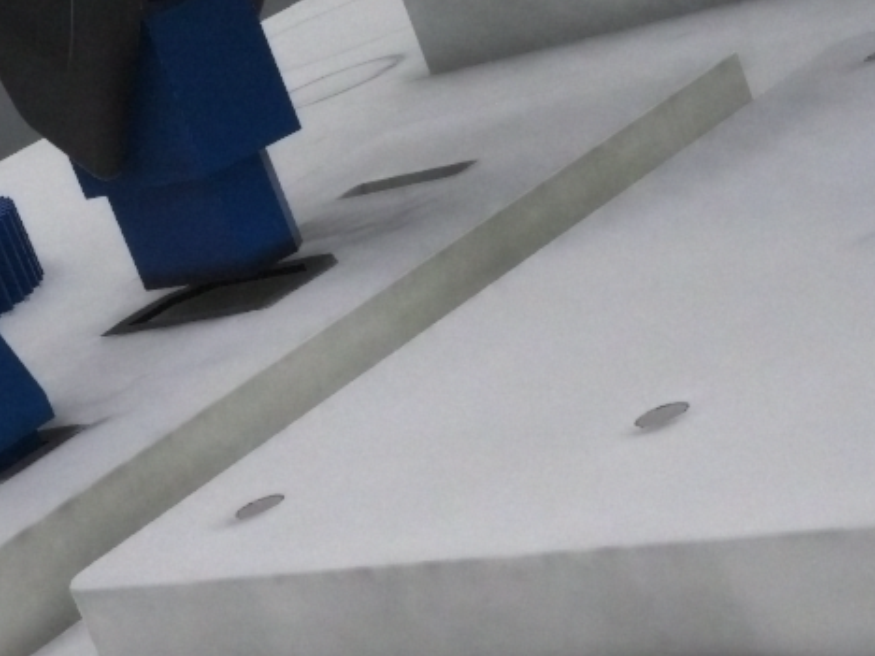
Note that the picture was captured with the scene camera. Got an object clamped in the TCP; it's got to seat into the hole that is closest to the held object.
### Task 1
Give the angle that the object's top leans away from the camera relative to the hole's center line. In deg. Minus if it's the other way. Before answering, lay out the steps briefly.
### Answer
If it were straight, the object would be seen about 79° from end-on
It's seen about 81° from end-on
Its top leans 81 - 79 = 2° away from the camera, so its leading end points towards the camera
Final answer: 2
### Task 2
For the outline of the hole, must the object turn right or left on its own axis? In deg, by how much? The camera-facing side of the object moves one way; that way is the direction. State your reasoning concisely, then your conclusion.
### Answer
Across its leading end, its midline runs from [196, 284] to [267, 245]
Matched to the hole, that would run from [201, 283] to [262, 246]
So it's rolled about 10° left
Final answer: right, 10°
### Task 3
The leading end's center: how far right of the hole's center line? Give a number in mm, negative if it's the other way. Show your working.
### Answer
Leading end at [232, 264], hole at [226, 292]
Gap along the axis ≈ 1.8 mm
Pushed straight in, it lands at [239, 282]
Its miss has a component of 16.2 px right
Scale that way ≈ 10.74 px/mm
Offset = 16.2 / 10.74 = 1.5 mm
Final answer: 1.5
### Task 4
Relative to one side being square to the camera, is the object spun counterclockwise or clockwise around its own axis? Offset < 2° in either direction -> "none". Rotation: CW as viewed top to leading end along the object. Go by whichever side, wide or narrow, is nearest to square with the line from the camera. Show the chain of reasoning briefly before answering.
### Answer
Across its leading end, its midline runs from [196, 284] to [267, 245]
Square to the camera, that would run from [187, 282] to [277, 246]
So it's rolled about 34° counterclockwise
Final answer: counterclockwise
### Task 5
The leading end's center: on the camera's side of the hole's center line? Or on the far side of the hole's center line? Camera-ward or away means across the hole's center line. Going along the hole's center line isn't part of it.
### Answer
far side
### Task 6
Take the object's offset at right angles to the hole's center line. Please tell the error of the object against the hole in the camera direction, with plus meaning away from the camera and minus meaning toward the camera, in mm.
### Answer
+2.1 mm
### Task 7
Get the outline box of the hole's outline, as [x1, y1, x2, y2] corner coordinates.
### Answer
[125, 264, 307, 326]
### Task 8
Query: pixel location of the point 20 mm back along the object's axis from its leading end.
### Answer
[151, 64]
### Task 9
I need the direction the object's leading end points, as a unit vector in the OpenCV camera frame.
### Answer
[0.36, 0.90, 0.23]
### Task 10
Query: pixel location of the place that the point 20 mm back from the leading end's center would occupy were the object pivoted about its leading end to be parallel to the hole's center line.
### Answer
[151, 65]
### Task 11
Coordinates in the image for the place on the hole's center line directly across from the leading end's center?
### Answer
[218, 274]
